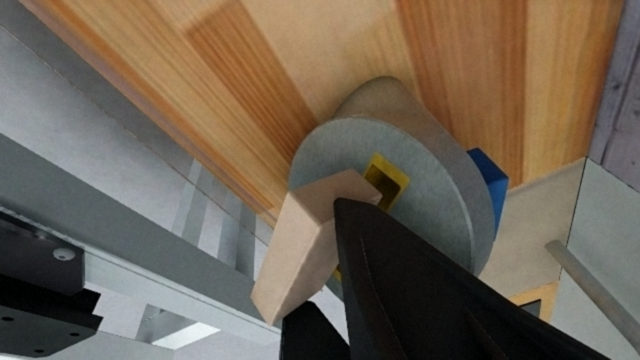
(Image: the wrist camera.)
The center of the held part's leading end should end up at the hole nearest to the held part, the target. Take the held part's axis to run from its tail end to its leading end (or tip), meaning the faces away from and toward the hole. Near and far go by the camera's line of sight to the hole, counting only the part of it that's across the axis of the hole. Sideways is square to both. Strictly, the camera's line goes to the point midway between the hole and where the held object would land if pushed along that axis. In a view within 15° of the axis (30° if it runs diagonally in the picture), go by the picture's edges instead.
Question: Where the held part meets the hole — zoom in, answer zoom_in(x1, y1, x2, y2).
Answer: zoom_in(220, 40, 510, 330)
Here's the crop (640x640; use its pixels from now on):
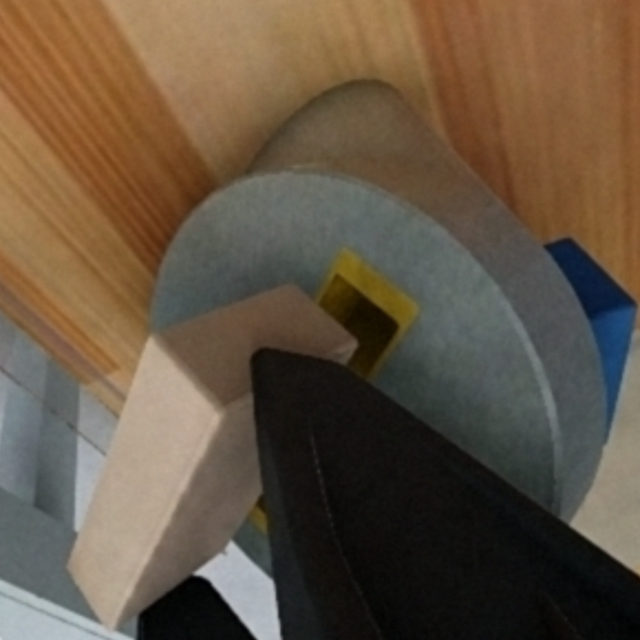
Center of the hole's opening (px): (298, 411)
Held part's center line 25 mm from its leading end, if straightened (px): (142, 500)
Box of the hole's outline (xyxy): [227, 271, 401, 520]
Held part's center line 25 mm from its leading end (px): (142, 501)
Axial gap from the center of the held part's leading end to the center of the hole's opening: 17.3 mm
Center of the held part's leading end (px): (255, 434)

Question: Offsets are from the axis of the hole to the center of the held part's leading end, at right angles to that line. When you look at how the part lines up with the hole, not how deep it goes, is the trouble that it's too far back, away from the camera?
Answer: No

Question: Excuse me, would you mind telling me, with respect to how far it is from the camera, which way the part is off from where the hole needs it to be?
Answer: Too near the camera
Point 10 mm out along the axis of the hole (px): (266, 430)
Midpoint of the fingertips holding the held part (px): (227, 486)
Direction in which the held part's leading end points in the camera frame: [0.70, -0.25, 0.67]
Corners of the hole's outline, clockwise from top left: (336, 271), (401, 326), (270, 520), (227, 471)
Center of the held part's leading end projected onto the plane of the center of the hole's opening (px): (314, 399)

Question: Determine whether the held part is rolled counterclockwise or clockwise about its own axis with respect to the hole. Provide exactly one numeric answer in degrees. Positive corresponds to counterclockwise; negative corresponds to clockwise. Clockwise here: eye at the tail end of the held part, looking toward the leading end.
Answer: -1
